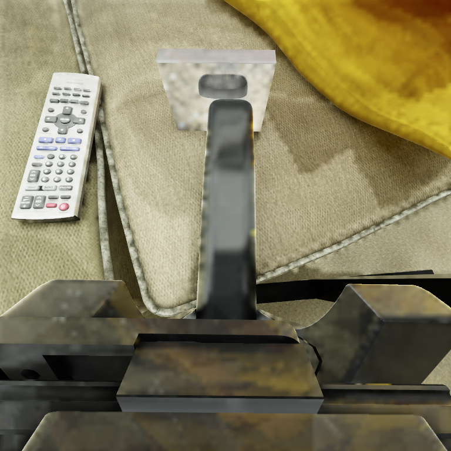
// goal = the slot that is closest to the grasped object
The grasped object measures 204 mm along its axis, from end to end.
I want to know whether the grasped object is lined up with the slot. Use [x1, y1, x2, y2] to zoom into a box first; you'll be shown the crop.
[90, 70, 340, 320]
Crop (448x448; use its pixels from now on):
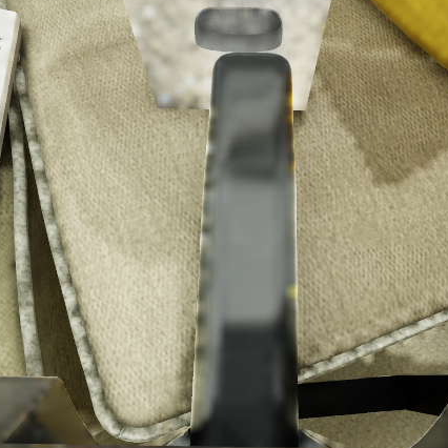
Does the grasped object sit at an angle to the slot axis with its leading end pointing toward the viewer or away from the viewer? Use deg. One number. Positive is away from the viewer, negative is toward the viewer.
-8
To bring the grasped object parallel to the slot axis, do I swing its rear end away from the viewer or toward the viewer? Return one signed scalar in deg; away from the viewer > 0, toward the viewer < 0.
-8
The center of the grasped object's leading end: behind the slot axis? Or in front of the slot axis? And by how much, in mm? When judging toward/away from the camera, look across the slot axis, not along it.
14.9 mm behind
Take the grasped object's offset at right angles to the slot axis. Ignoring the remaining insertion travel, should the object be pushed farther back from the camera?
No.
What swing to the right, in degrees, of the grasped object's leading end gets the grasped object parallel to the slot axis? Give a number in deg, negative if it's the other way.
0
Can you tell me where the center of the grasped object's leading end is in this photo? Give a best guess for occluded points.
[252, 63]
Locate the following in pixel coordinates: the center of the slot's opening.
[238, 31]
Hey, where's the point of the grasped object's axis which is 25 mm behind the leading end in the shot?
[251, 105]
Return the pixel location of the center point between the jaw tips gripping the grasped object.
[241, 435]
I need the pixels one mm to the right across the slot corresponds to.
2.0
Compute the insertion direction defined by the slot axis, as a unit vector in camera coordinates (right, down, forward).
[0.02, -0.96, 0.29]
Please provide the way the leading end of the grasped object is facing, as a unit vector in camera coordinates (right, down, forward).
[0.02, -0.99, 0.15]
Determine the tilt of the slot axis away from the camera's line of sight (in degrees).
36
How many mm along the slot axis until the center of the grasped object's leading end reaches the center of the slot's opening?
2.6 mm
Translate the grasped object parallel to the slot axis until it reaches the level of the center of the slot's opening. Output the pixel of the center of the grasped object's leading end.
[252, 59]
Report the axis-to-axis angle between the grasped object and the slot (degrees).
8
